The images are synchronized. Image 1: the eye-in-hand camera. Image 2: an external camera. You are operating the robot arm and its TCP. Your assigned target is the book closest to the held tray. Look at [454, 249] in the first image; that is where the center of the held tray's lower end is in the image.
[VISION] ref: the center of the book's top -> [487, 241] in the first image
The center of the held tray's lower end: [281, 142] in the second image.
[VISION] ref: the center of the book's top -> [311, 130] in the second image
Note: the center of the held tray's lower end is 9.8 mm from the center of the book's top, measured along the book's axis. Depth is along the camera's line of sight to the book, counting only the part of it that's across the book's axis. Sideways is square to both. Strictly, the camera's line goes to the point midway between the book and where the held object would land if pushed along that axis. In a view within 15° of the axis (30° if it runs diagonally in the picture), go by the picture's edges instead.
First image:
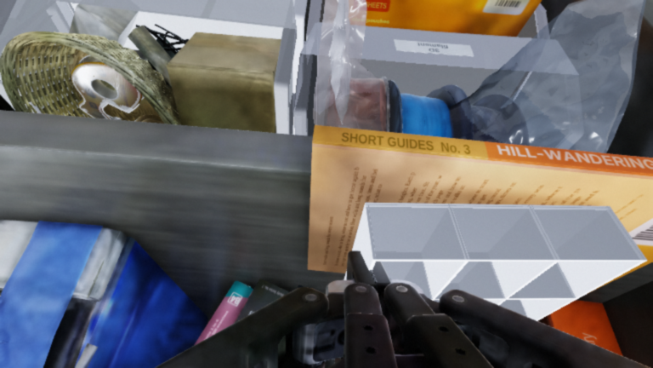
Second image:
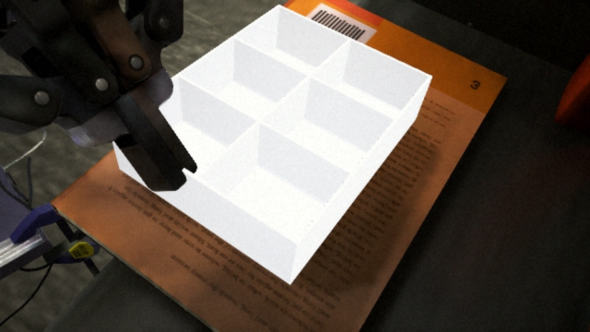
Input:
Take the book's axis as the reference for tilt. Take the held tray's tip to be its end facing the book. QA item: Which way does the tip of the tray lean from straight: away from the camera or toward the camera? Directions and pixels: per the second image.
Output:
The tip leans 6° toward the camera.

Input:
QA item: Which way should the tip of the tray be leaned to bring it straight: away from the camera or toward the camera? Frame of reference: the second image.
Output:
The tip should be leaned 6° away from the camera.

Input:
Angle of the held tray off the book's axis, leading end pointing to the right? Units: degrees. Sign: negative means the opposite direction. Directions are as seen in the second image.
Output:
0

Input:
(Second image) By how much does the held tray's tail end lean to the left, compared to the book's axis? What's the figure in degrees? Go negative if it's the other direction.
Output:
0

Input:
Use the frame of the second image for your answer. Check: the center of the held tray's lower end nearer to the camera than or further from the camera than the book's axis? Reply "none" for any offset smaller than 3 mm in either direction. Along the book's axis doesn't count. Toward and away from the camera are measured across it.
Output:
nearer

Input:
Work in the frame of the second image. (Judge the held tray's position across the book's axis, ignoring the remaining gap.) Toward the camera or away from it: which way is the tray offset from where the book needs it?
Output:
Toward
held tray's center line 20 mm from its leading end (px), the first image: [464, 284]
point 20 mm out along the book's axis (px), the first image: [494, 273]
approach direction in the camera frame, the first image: [0.07, -0.81, 0.59]
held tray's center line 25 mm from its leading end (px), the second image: [285, 102]
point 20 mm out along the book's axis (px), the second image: [316, 104]
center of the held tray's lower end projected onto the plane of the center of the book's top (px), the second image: [279, 154]
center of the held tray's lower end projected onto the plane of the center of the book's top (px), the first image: [452, 234]
